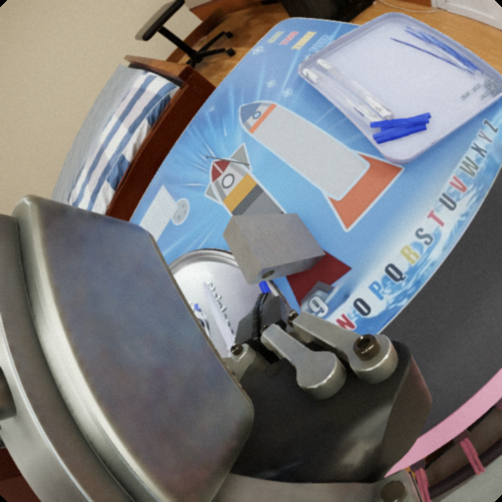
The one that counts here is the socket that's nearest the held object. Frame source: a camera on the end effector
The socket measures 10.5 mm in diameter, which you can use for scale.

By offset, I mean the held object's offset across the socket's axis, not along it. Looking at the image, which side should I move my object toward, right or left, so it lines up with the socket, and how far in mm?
Right, 6.7 mm
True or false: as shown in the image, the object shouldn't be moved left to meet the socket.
True
